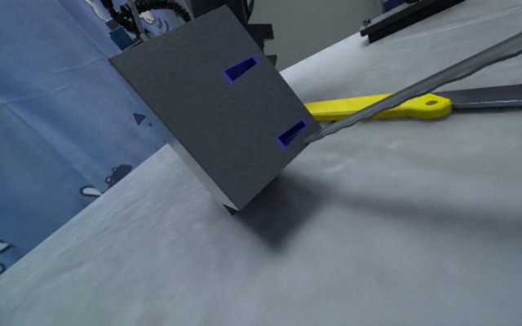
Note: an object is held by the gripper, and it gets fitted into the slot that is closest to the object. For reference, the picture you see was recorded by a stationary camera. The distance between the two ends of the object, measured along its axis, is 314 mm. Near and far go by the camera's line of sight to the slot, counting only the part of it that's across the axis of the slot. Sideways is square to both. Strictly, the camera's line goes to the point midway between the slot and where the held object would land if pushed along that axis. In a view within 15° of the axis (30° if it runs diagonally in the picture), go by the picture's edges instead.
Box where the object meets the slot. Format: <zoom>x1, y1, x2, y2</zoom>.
<zoom>270, 70, 400, 200</zoom>
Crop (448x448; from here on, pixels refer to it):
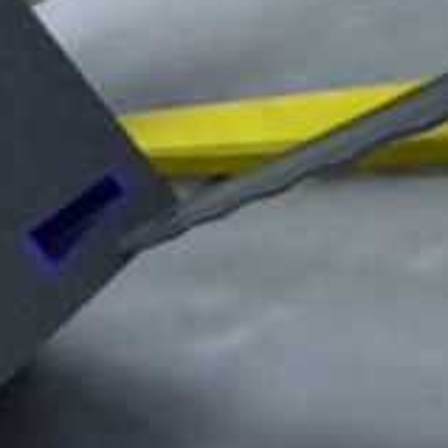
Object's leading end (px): (124, 241)
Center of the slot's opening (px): (82, 218)
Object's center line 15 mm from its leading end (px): (221, 197)
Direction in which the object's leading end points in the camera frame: [-0.48, 0.21, 0.85]
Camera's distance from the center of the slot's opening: 8.4 cm
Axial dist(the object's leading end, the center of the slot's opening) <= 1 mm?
Yes
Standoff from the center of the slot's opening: 1 mm
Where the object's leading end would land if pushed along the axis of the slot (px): (121, 243)
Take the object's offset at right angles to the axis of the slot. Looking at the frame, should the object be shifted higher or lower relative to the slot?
Higher
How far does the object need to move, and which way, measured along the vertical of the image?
5 mm toward the top
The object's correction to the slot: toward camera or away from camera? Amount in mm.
Toward camera, 3 mm.
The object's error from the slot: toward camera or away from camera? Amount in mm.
Away from camera, 3 mm.
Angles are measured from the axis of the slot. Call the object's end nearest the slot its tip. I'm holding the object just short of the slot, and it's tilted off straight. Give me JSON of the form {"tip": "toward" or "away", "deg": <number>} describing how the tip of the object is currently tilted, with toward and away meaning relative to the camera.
{"tip": "toward", "deg": 11.7}
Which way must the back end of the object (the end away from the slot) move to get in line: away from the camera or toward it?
Toward it
